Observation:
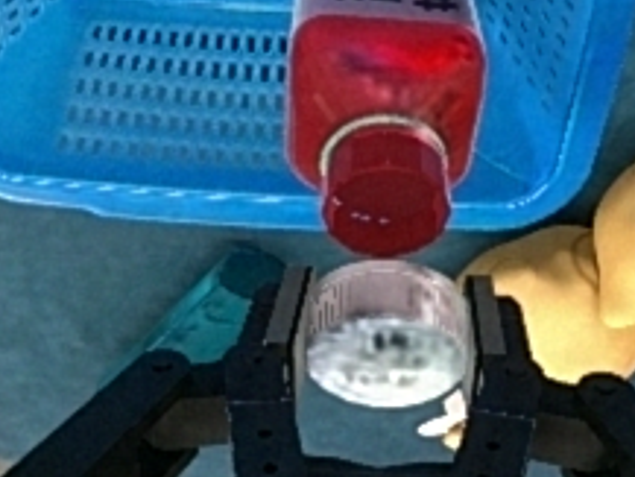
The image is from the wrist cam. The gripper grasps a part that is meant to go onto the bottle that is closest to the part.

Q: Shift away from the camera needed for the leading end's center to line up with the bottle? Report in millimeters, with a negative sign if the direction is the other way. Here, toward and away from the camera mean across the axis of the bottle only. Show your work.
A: Leading end at (387, 312), bottle at (386, 213)
Gap along the axis ≈ 23.0 mm
Pushed straight on, it lands at (384, 246)
Its miss has a component of 32.8 px farther from the camera
Scale that way ≈ 2.62 px/mm
Offset = 32.8 / 2.62 = 12.5 mm
Answer: -12.5
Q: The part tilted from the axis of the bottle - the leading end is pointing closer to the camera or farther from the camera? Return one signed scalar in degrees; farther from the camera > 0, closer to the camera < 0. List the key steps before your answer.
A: Leading end at (387, 312)
10 mm back along its center line: (385, 344)
If it were straight, that would be at (388, 343)
The difference has a component of 0.2 px farther from the camera
At about 2.41 px/mm, that's 0.2 / 2.41 = 0.1 mm
Its tail end leans asin(0.1 / 10) = 1° that way, so its leading end points closer to the camera
Answer: -1
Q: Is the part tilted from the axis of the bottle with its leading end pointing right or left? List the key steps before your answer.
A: Leading end at (387, 312)
10 mm back along its center line: (385, 344)
If it were straight, that would be at (388, 343)
The difference has a component of 2.8 px left
At about 4.14 px/mm, that's 2.8 / 4.14 = 0.7 mm
Its tail end leans asin(0.7 / 10) = 4° that way, so its leading end points right
Answer: right
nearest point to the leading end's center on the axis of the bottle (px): (389, 280)
